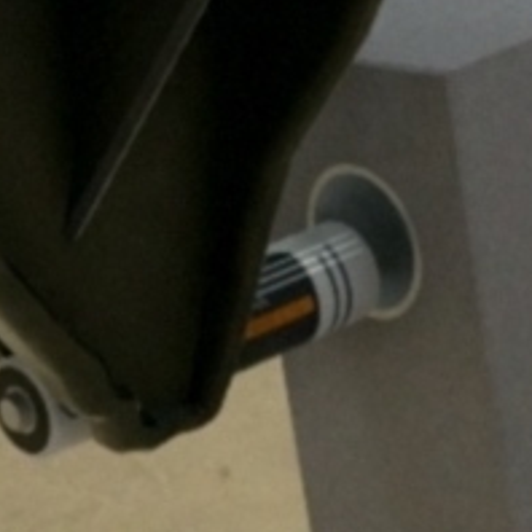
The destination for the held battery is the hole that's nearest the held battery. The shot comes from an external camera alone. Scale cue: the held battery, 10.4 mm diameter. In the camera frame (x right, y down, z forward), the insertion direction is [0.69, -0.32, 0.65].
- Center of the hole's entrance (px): [363, 242]
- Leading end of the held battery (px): [347, 268]
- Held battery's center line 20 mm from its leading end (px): [198, 332]
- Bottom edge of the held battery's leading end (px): [368, 315]
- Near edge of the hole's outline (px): [405, 223]
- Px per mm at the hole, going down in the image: 9.9
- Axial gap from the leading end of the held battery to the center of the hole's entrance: 1.4 mm
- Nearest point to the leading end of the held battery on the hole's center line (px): [353, 246]
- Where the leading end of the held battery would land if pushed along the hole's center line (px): [357, 263]
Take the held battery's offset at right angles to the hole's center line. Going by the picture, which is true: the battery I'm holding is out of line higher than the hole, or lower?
lower
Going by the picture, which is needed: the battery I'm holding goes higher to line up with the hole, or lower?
higher
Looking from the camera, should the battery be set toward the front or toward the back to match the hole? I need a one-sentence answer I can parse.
It should be set toward the front.
